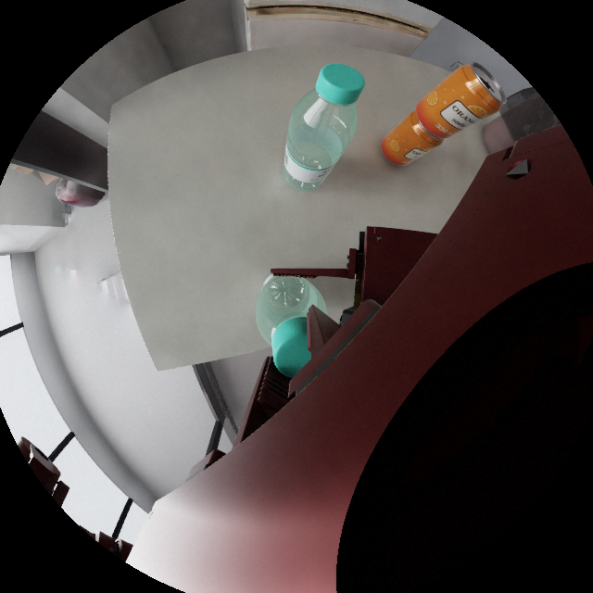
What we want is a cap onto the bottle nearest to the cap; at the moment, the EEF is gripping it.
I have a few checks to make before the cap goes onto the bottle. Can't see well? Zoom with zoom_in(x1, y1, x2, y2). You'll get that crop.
zoom_in(240, 290, 360, 410)
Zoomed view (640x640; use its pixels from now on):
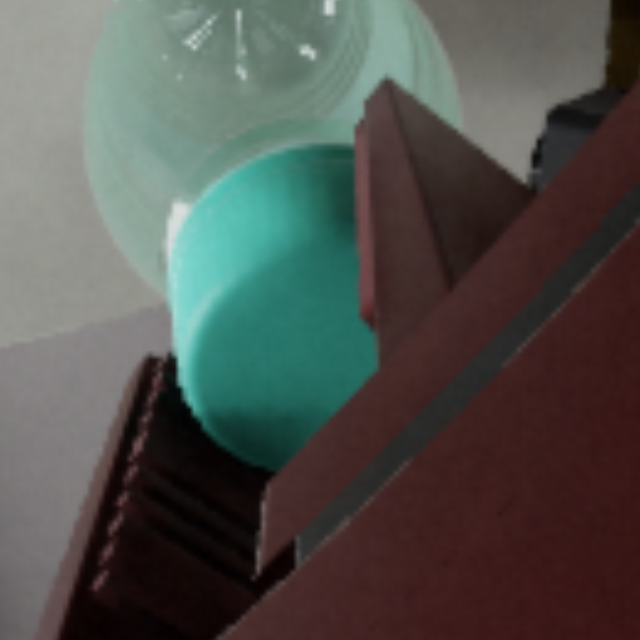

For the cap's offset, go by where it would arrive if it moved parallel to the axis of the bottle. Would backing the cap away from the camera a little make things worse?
No

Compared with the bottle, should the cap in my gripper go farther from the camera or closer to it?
It should go farther from the camera.

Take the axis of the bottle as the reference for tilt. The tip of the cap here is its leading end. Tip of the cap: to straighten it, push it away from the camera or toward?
Away

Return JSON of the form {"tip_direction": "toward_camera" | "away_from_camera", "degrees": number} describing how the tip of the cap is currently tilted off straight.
{"tip_direction": "toward_camera", "degrees": 11}

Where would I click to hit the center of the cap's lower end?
[317, 273]

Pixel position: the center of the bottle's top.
[304, 252]

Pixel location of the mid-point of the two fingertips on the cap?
[330, 296]

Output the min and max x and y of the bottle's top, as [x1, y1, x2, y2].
[166, 118, 438, 374]

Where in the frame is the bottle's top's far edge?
[337, 370]

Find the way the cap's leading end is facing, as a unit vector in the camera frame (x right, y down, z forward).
[-0.12, -0.37, 0.92]

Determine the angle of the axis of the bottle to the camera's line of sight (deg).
22 degrees

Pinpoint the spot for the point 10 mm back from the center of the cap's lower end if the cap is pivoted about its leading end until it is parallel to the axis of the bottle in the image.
[327, 309]

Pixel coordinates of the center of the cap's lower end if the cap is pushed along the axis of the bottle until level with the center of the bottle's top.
[306, 236]
